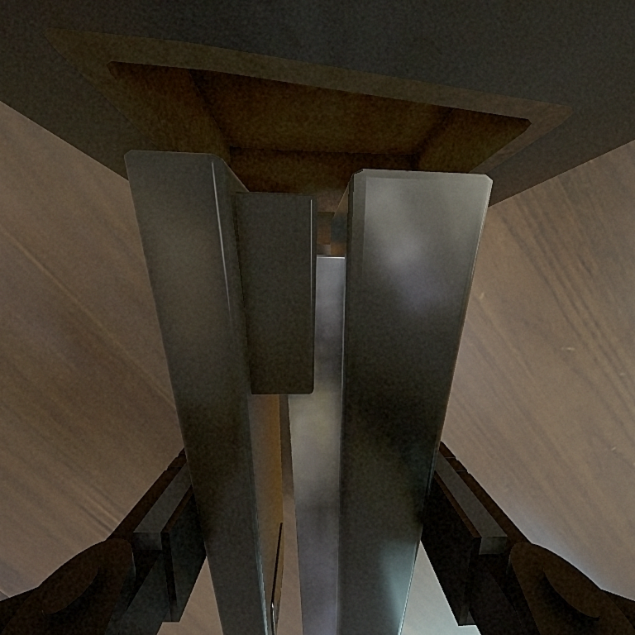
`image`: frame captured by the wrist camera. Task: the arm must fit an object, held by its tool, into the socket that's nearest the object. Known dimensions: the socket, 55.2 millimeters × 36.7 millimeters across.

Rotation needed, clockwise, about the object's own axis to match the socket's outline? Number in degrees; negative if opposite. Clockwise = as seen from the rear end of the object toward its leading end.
1
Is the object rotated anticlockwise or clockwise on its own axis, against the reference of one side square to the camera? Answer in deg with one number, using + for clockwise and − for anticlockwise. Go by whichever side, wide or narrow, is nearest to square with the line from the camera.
2
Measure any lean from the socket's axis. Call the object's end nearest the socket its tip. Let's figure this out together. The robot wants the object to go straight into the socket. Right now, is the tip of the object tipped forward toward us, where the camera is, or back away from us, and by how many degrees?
Forward toward us, 7 degrees.
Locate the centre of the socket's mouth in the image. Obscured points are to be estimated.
[329, 177]
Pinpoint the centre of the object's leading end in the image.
[319, 200]
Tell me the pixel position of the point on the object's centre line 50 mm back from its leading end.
[314, 395]
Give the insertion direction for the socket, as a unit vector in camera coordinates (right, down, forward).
[0.02, -0.99, -0.14]
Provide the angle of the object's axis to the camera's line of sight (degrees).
73°
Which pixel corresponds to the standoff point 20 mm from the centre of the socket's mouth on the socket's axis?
[326, 272]
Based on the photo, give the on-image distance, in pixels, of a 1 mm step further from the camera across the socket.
2.8
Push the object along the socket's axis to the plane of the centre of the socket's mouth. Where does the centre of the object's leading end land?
[319, 178]
